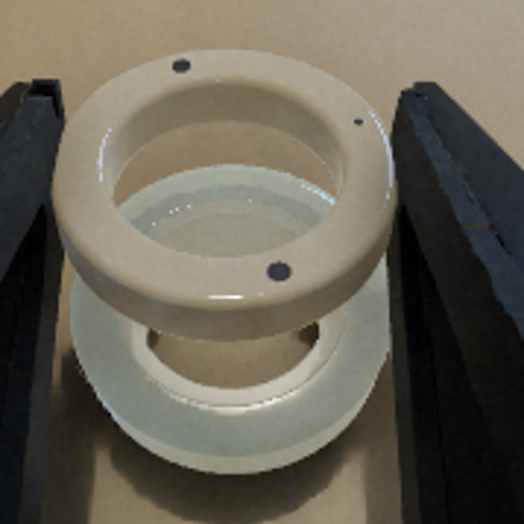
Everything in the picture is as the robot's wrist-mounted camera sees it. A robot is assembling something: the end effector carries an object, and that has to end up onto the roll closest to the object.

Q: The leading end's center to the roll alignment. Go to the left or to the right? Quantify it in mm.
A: 0.1 mm right
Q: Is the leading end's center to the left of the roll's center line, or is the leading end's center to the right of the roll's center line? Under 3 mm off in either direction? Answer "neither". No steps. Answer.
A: neither
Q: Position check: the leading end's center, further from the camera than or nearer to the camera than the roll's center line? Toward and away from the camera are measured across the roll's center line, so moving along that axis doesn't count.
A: further
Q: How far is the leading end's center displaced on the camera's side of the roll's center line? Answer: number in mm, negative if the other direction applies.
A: -3.9
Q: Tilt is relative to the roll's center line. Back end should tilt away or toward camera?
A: toward
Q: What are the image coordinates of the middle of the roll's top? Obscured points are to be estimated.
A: (231, 298)
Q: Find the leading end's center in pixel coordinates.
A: (225, 204)
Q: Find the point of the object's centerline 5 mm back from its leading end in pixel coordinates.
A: (224, 177)
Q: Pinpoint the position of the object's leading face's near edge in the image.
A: (234, 347)
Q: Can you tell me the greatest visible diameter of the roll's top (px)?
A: 322
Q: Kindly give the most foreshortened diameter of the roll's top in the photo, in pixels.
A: 290
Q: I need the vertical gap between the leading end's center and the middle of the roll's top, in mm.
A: 20.7
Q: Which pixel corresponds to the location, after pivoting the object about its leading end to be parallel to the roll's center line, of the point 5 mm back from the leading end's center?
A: (224, 184)
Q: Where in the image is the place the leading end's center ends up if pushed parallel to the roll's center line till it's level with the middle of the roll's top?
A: (229, 272)
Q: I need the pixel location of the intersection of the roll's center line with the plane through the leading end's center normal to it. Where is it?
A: (227, 234)
